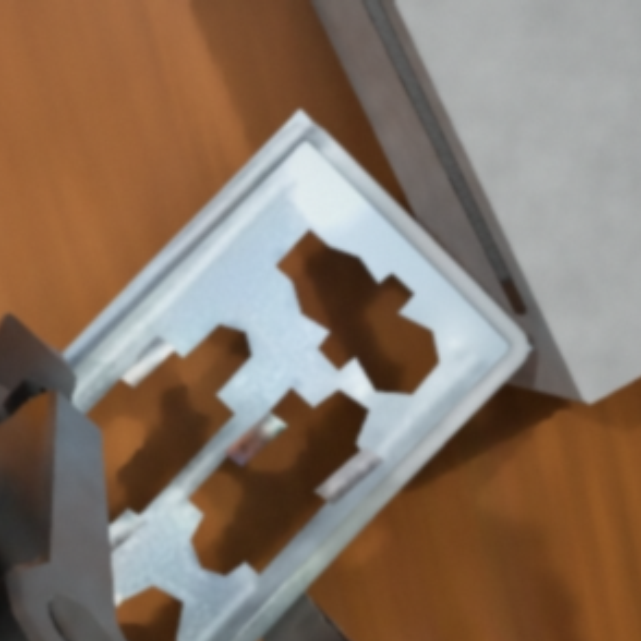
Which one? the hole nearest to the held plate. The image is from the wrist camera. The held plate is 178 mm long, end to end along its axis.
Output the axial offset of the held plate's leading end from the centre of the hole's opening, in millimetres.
8.5 mm
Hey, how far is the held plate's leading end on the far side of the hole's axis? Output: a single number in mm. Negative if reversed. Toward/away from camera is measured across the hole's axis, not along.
-2.2
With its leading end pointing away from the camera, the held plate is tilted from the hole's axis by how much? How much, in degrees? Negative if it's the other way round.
3
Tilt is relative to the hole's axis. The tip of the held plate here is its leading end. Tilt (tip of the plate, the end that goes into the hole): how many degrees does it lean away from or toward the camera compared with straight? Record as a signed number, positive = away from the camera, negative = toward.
3°
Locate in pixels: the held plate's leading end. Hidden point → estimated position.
(425, 227)
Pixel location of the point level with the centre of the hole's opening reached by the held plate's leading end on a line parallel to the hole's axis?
(475, 200)
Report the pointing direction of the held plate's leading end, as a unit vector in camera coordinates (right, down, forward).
[0.69, -0.72, 0.09]
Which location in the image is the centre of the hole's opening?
(430, 123)
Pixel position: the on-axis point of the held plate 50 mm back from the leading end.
(190, 472)
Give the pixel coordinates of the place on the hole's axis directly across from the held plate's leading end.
(381, 149)
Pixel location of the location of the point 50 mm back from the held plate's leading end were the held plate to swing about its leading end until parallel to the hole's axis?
(125, 386)
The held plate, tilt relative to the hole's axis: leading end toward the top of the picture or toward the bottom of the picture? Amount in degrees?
up, 18°
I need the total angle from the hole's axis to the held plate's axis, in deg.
18°
